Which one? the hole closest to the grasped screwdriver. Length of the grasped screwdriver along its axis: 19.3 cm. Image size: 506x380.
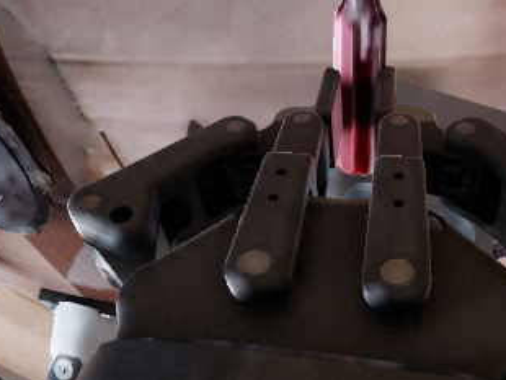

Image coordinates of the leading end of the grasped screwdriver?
(359, 166)
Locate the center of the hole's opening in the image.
(368, 202)
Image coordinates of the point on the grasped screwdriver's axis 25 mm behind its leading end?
(359, 113)
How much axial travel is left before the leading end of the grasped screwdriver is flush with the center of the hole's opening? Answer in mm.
14.4 mm
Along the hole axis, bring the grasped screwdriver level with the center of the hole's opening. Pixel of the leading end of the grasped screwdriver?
(360, 186)
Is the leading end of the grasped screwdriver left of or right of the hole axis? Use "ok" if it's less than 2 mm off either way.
Left
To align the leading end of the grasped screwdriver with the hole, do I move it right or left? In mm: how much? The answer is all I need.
3.0 mm right
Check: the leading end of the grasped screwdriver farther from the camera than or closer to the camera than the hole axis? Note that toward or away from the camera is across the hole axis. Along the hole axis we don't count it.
Farther
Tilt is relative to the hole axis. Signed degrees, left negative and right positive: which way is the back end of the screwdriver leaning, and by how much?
+3°
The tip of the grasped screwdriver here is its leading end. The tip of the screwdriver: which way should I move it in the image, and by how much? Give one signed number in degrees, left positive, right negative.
-3°
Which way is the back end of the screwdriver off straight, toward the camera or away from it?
Away from the camera, by 19°.
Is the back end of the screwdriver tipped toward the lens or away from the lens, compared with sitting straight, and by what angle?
Away from the lens, 19°
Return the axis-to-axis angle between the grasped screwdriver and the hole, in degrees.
19
